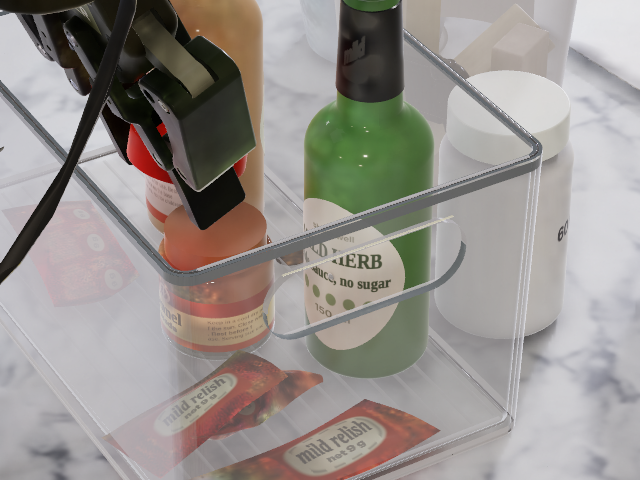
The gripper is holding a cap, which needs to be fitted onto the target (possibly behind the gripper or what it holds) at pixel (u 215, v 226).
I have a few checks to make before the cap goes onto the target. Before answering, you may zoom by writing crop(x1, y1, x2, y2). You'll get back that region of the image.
crop(60, 20, 330, 290)
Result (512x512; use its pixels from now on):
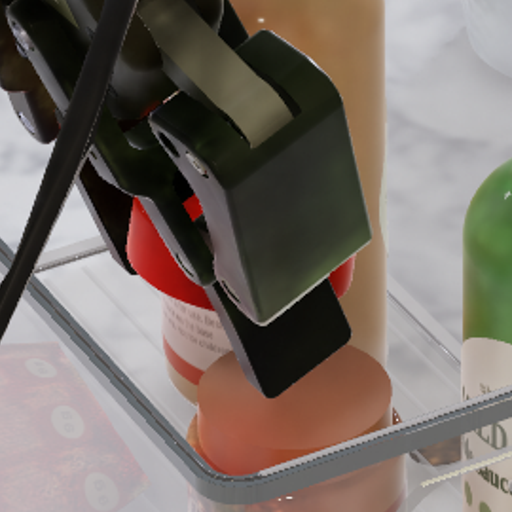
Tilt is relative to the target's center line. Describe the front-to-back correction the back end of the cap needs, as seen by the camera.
Leaning toward the camera
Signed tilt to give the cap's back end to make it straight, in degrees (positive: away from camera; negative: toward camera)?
-6°
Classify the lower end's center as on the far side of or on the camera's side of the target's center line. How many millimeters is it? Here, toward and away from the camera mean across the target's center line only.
12.0 mm to the camera's side
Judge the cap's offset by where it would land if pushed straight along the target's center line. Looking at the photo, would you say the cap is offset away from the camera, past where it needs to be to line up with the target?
No
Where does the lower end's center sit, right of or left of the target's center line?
left
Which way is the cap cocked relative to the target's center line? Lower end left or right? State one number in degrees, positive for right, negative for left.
-9
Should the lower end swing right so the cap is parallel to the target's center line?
yes
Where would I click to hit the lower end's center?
[239, 262]
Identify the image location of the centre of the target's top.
[294, 391]
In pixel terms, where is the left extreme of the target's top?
[195, 394]
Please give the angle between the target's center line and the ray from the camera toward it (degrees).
55
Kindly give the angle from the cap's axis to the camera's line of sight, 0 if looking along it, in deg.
63
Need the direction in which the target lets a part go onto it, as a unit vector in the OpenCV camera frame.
[0.00, 0.81, 0.58]
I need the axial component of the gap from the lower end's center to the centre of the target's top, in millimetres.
39.9
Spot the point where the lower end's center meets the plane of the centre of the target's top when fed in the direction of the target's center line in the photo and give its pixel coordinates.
[245, 428]
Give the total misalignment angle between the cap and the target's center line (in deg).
11
